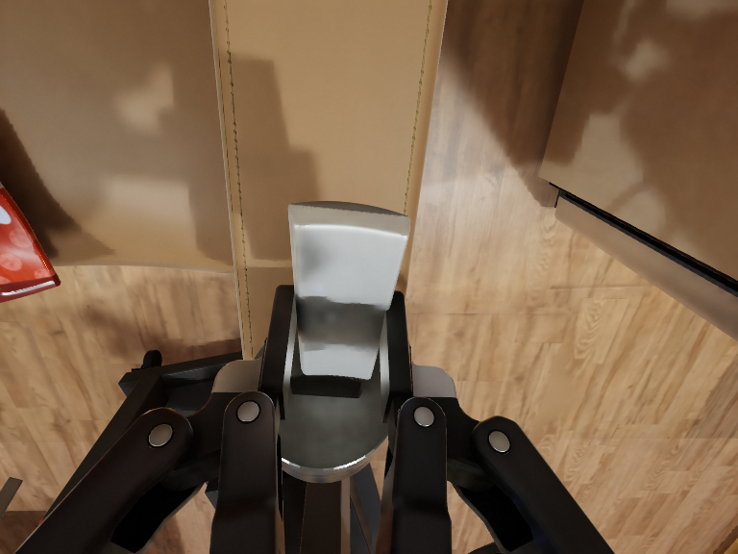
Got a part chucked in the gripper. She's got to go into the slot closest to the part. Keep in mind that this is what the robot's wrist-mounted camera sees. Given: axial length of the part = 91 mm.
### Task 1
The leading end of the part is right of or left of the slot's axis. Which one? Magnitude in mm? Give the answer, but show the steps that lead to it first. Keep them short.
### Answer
Leading end at (336, 369), slot at (325, 383)
Gap along the axis ≈ 9.1 mm
Pushed straight in, it lands at (336, 376)
Its miss has a component of 10.4 px right
Scale that way ≈ 2.22 px/mm
Offset = 10.4 / 2.22 = 4.7 mm
Final answer: Right, 4.7 mm
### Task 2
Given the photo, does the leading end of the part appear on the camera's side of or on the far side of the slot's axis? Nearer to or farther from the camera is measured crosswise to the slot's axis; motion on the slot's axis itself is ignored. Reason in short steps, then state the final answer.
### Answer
Leading end at (336, 369), slot at (325, 383)
Gap along the axis ≈ 9.1 mm
Pushed straight in, it lands at (336, 376)
Its miss has a component of 7.3 px away from the camera
Scale that way ≈ 2.17 px/mm
Offset = 7.3 / 2.17 = 3.4 mm
Final answer: Far side
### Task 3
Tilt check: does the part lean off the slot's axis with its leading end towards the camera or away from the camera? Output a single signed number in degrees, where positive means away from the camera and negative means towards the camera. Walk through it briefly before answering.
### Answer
Leading end at (336, 369)
50 mm back along its center line: (342, 305)
If it were straight, that would be at (341, 314)
The difference has a component of 8.9 px away from the camera
At about 2.65 px/mm, that's 8.9 / 2.65 = 3.4 mm
Its tail end leans asin(3.4 / 50) = 4° that way, so its leading end points towards the camera
Final answer: -4
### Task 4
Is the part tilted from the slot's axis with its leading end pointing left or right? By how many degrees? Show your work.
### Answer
Leading end at (336, 369)
50 mm back along its center line: (342, 305)
If it were straight, that would be at (341, 314)
The difference has a component of 1.1 px right
At about 3.04 px/mm, that's 1.1 / 3.04 = 0.4 mm
Its tail end leans asin(0.4 / 50) = 0° that way
Final answer: 0°
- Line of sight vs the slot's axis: 19°
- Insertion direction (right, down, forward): [-0.10, 0.56, 0.82]
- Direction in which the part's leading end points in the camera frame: [-0.10, 0.62, 0.78]
